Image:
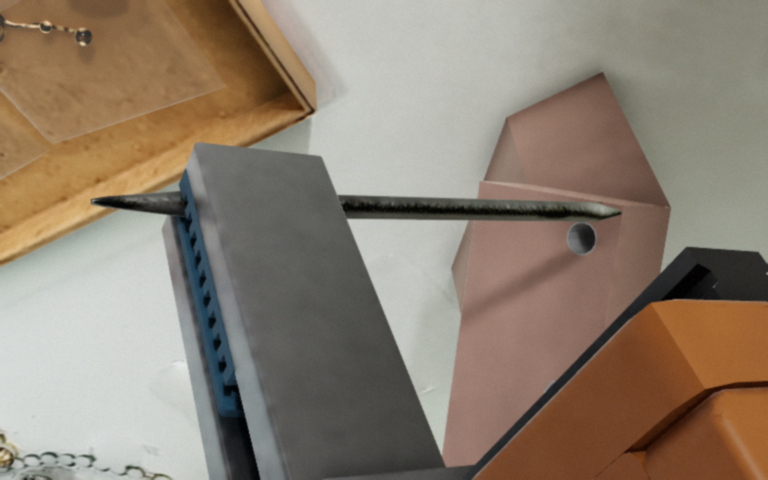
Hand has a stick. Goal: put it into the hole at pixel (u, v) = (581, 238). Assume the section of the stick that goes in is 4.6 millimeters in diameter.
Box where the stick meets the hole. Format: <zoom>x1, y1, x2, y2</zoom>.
<zoom>498, 80, 768, 350</zoom>
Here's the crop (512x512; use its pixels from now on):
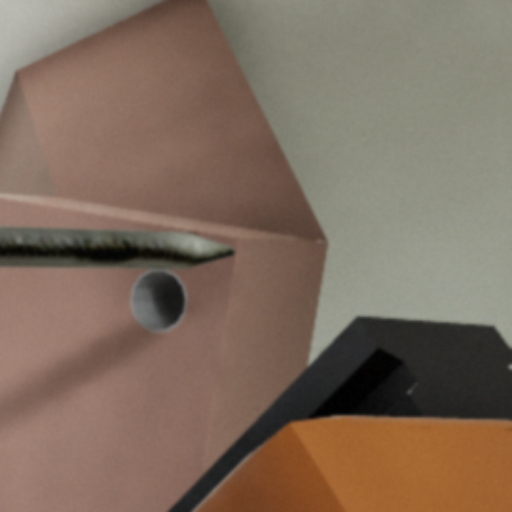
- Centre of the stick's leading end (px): (232,251)
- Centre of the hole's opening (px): (158,300)
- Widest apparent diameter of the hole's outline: 59 px
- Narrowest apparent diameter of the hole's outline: 51 px
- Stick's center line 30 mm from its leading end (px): (52,248)
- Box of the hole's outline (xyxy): [132, 271, 184, 329]
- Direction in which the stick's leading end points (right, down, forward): [0.84, 0.00, 0.55]
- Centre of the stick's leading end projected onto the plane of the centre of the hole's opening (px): (269,252)
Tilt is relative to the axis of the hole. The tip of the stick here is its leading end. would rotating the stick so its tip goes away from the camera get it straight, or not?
yes
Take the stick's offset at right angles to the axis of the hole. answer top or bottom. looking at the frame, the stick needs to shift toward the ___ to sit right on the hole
bottom
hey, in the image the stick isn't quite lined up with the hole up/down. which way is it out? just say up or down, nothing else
up
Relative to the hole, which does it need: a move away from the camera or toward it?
away
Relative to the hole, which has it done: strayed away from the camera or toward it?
toward
